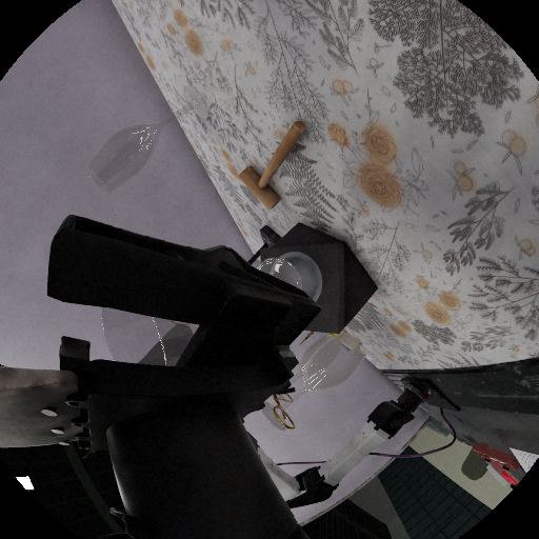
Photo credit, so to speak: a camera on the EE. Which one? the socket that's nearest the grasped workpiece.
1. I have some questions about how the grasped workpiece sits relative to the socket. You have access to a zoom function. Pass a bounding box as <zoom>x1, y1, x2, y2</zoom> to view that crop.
<zoom>80, 160, 390, 470</zoom>
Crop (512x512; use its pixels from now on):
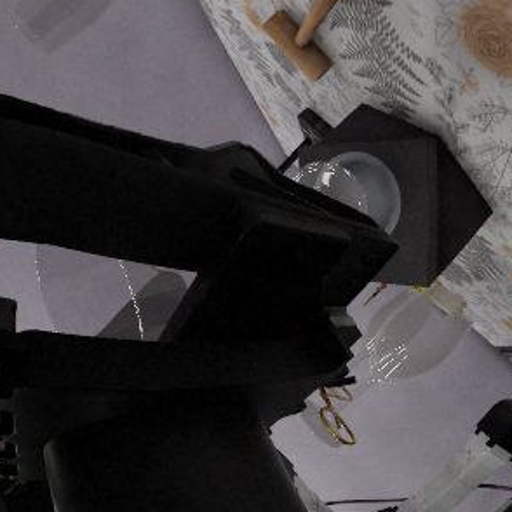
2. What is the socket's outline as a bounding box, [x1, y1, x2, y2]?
[318, 159, 393, 242]
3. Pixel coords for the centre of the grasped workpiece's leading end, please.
(323, 207)
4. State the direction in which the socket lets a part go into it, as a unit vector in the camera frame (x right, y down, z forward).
[0.54, -0.04, 0.84]
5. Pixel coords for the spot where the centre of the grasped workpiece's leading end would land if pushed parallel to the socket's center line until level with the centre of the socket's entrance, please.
(348, 202)
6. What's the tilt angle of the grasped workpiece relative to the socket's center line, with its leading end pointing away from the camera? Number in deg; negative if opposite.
9
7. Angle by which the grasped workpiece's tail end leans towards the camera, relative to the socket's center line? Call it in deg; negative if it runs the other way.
9
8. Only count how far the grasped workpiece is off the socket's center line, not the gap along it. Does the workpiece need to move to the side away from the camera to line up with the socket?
No
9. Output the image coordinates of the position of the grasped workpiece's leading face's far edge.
(284, 215)
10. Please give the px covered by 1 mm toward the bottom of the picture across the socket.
1.2
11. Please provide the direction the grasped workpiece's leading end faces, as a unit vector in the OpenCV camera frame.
[0.40, -0.09, 0.91]
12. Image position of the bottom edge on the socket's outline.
(362, 242)
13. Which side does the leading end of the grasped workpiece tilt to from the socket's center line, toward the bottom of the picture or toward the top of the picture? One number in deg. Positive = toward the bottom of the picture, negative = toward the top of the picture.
-4
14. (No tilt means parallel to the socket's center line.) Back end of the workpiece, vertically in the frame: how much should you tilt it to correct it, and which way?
4°, up
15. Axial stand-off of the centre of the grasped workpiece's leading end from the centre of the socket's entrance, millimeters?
Hard to tell from this far: roughly 29 to 61 mm. A closer look would settle it.
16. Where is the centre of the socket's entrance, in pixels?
(354, 201)
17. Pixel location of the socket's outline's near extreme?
(392, 193)
